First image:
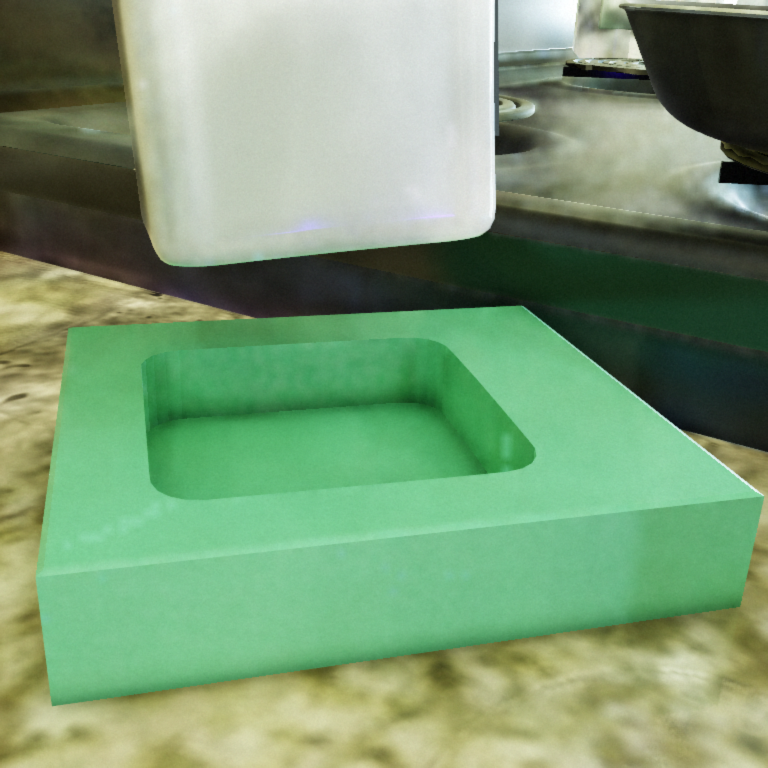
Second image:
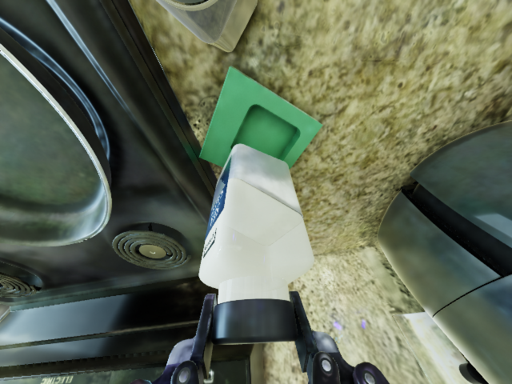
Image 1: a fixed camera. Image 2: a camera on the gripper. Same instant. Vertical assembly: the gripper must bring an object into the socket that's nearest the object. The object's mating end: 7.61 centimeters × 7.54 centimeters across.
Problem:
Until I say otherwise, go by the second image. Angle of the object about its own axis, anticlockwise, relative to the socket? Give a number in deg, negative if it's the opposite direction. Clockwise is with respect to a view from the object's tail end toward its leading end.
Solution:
1.3
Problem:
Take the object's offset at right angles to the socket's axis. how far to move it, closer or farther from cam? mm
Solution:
closer, 27.7 mm
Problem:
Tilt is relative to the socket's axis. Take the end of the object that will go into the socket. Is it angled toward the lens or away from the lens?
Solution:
Toward the lens
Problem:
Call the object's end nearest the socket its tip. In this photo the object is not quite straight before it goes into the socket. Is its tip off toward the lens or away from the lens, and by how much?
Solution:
Toward the lens, 7.7°
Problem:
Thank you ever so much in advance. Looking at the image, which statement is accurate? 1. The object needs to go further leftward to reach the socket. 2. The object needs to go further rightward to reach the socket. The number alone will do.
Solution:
2
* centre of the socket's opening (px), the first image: (324, 402)
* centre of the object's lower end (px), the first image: (307, 233)
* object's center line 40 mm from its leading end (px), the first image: (293, 60)
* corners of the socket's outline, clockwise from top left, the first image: (139, 352), (437, 335), (557, 466), (150, 506)
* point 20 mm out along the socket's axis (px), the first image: (325, 317)
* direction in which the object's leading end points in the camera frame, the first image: [0.06, 0.95, 0.29]
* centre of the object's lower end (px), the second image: (251, 173)
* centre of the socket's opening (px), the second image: (264, 143)
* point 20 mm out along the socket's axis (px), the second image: (265, 149)
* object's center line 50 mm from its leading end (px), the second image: (252, 201)
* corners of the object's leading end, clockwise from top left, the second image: (235, 140), (289, 162), (262, 197), (216, 182)
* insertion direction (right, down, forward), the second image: [-0.03, -0.63, 0.78]
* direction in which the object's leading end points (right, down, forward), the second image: [-0.04, -0.73, 0.69]
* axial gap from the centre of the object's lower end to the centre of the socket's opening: 29.7 mm
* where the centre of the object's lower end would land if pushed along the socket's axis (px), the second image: (251, 162)
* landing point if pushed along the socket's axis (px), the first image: (306, 348)
